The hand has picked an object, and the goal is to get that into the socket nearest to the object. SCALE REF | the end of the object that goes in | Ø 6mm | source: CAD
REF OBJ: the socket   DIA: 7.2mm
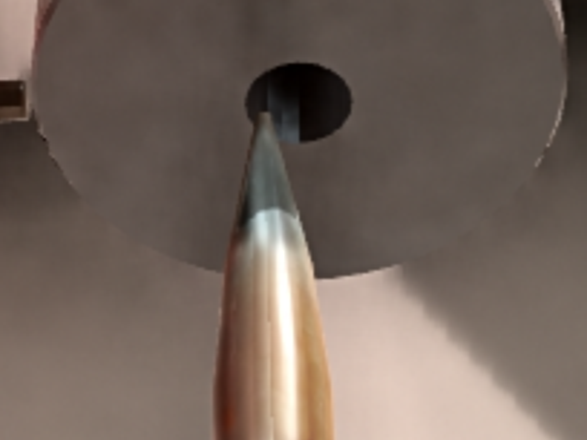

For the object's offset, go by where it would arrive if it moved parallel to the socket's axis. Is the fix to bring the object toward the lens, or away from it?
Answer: Away from the lens, 0.7 mm.
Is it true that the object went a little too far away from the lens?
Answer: No
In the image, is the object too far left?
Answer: Yes
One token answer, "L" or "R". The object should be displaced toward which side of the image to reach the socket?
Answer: R
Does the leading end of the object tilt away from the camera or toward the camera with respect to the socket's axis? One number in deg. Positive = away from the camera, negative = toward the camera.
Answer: -7
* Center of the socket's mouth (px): (298, 103)
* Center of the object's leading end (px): (263, 116)
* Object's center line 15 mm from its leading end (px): (268, 303)
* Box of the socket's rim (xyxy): [245, 62, 352, 142]
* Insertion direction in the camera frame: [0.00, -0.83, 0.55]
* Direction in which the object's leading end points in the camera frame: [-0.02, -0.89, 0.45]
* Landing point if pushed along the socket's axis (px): (263, 96)
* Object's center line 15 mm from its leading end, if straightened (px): (264, 286)
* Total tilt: 7°
